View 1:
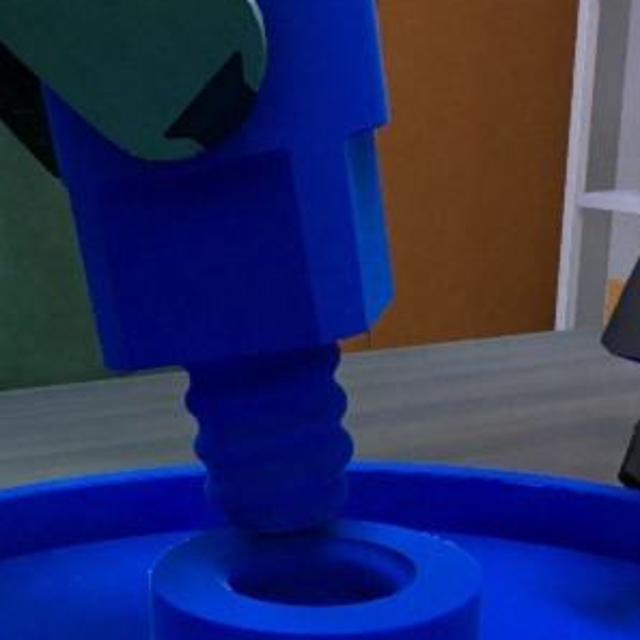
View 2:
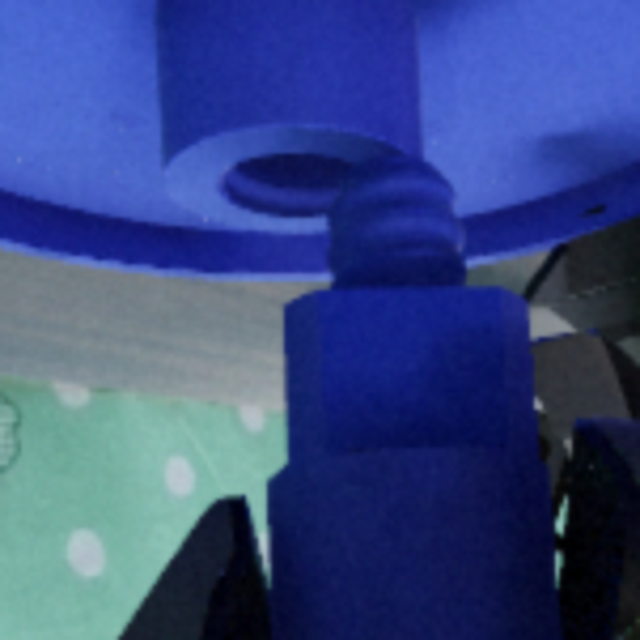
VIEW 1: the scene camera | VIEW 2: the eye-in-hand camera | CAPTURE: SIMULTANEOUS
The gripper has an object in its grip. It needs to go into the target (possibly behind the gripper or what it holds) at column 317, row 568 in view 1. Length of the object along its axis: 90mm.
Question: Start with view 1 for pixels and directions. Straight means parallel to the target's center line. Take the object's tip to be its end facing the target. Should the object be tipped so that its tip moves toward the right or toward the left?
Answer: Its tip should move toward the left.
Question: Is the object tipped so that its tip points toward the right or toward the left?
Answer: Its tip points toward the right.
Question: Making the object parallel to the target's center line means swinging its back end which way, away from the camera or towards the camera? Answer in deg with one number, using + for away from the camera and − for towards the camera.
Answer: -1
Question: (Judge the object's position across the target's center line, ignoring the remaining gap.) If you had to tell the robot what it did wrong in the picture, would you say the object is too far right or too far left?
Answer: I'd say it's too far left.
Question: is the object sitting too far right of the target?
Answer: no
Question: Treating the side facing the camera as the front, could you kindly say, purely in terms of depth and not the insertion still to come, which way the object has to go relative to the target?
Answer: Toward the front
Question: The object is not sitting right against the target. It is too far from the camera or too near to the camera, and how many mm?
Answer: Too far from the camera, by 16.5 mm.
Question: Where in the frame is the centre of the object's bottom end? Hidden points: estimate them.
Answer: (287, 514)
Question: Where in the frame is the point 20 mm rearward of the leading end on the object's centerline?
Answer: (264, 375)
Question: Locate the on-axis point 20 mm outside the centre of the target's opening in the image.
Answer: (318, 418)
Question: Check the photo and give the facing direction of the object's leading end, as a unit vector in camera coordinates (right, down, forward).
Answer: [0.18, 0.92, 0.33]
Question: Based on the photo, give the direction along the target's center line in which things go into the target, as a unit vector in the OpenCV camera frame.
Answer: [0.02, 0.93, 0.37]
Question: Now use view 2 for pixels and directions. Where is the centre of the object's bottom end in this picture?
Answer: (392, 183)
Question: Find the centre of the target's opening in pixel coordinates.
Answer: (298, 189)
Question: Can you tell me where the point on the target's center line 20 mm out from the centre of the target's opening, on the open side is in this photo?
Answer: (304, 308)
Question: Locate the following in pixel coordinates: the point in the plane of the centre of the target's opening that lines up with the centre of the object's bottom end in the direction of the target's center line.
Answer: (391, 170)
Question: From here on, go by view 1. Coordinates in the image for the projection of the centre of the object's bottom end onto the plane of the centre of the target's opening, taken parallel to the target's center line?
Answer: (287, 528)
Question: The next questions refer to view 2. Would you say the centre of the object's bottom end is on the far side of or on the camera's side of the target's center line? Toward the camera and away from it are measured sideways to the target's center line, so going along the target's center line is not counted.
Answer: Camera's side
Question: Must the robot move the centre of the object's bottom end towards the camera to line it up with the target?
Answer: No
